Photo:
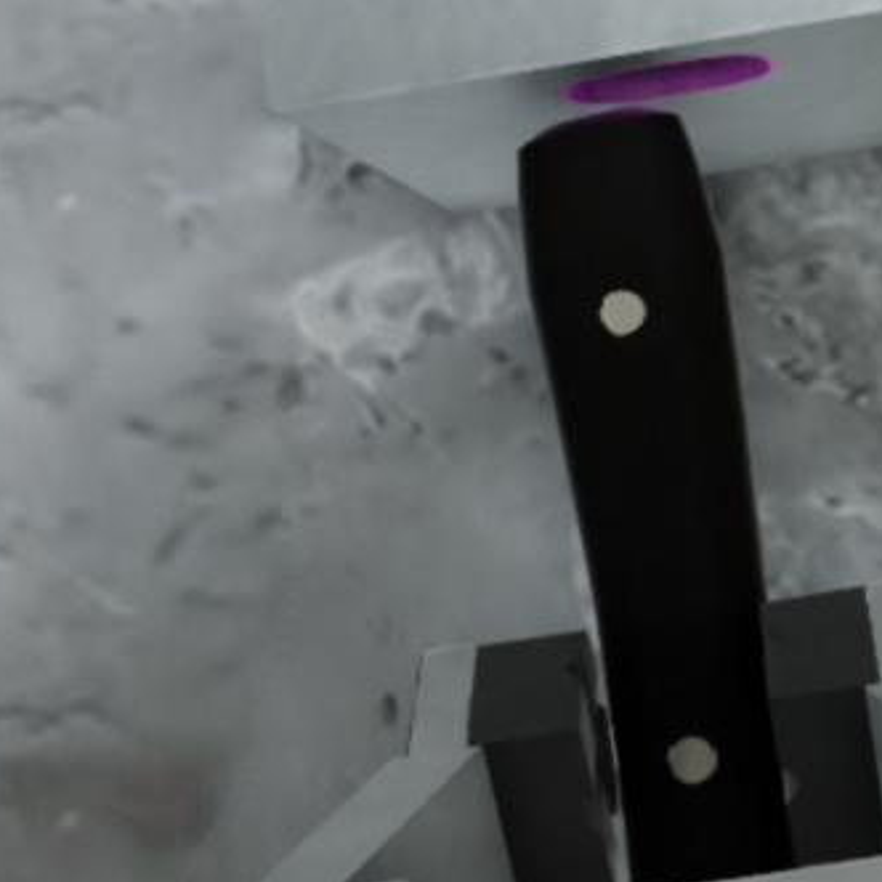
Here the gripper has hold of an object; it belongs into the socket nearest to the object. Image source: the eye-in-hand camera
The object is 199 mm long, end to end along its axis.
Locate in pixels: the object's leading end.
(604, 115)

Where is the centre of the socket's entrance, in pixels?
(668, 80)

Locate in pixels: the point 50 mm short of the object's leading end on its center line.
(678, 650)

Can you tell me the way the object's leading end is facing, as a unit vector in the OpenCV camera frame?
[-0.15, -0.98, 0.14]

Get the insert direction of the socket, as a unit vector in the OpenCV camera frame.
[-0.14, -0.98, 0.16]

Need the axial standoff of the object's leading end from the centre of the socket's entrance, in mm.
3 mm

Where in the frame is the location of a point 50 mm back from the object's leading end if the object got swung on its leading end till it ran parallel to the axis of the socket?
(674, 651)

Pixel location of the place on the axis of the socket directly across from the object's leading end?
(672, 106)

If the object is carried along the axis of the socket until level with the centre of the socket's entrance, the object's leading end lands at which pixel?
(600, 89)

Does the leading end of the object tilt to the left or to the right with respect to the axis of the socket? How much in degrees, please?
0°

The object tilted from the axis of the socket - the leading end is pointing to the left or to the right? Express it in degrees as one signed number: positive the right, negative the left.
0

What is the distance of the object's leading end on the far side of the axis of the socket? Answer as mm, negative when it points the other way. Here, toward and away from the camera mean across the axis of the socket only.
0

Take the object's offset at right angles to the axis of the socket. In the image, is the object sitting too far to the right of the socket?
No

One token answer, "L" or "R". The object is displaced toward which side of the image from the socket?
L

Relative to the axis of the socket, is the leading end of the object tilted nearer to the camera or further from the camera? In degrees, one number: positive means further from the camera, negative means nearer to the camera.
-1
